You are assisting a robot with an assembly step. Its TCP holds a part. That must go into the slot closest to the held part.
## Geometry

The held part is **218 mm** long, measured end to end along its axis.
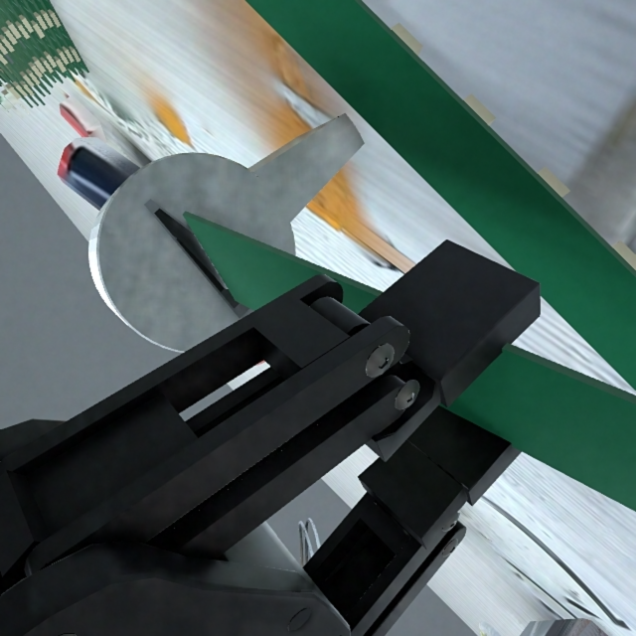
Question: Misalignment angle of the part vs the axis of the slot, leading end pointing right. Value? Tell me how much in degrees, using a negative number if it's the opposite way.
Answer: -23
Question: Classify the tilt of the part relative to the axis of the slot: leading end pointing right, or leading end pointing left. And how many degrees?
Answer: left, 23°
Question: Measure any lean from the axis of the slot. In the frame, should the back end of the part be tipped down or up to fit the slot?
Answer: up
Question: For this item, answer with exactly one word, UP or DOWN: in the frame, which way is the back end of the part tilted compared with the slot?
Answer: DOWN
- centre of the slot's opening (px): [204, 255]
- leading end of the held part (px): [214, 256]
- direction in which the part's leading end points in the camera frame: [-0.72, -0.35, 0.60]
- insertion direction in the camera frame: [-0.42, -0.10, 0.90]
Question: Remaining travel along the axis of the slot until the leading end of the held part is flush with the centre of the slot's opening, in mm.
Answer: Can't tell exactly from nearly end-on: roughly 1 to 17 mm. A look from the side would help.
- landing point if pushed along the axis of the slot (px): [205, 256]
